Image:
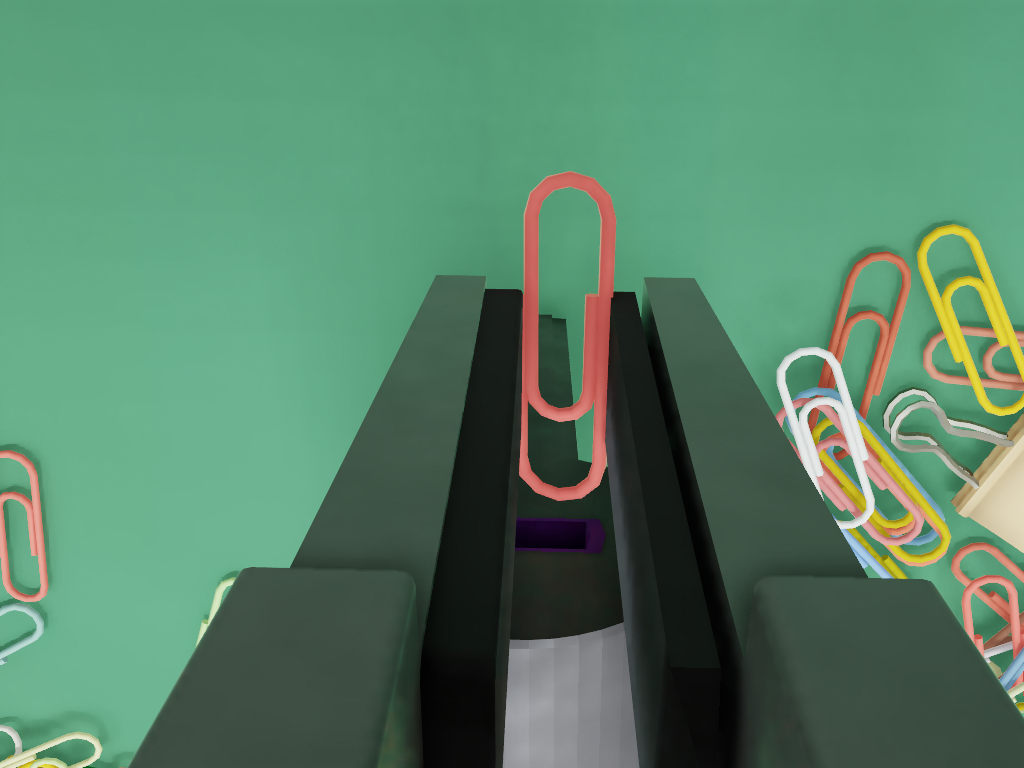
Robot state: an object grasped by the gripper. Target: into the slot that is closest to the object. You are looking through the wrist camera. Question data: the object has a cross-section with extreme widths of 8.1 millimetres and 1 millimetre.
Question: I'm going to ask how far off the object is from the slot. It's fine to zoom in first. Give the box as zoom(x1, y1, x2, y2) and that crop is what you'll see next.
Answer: zoom(280, 170, 800, 690)
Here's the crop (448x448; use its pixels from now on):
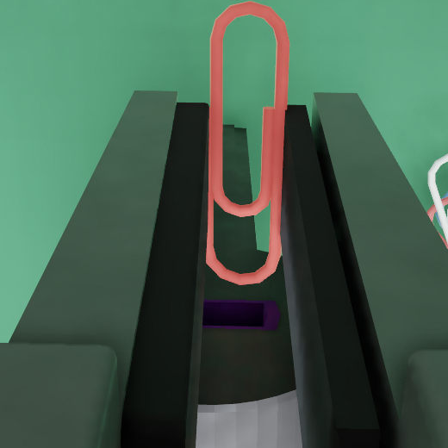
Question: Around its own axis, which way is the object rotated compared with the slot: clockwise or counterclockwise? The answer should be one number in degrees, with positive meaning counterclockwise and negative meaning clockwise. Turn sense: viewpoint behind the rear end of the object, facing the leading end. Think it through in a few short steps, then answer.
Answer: Across its leading end, its midline runs from (211, 281) to (269, 288)
Matched to the slot, that would run from (210, 284) to (270, 286)
So it's rolled about 12° clockwise
=> -12
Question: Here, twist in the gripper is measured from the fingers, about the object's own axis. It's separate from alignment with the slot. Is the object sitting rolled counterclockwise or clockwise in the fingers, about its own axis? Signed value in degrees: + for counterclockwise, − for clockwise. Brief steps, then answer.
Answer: Across its leading end, its midline runs from (211, 281) to (269, 288)
Square in the fingers, that would run from (210, 284) to (270, 285)
So it's rolled about 13° clockwise
=> -13
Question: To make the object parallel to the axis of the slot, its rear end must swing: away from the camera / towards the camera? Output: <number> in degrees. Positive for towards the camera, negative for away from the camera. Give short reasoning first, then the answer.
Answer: Leading end at (240, 285)
20 mm back along its center line: (243, 86)
If it were straight, that would be at (241, 91)
The difference has a component of 6.7 px away from the camera
At about 3.49 px/mm, that's 6.7 / 3.49 = 1.9 mm
Its rear end leans asin(1.9 / 20) = 5° that way, so its leading end points towards the camera
=> 5
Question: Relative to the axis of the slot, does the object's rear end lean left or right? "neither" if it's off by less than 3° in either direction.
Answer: neither
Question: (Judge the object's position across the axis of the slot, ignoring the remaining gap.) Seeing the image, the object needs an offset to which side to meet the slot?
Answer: The left
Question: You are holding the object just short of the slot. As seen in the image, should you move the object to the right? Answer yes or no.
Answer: No
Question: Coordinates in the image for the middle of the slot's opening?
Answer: (211, 313)
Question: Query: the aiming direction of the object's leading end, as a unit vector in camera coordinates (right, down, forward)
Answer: [0.00, 0.95, 0.32]
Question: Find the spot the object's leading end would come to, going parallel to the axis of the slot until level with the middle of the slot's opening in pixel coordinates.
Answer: (240, 314)
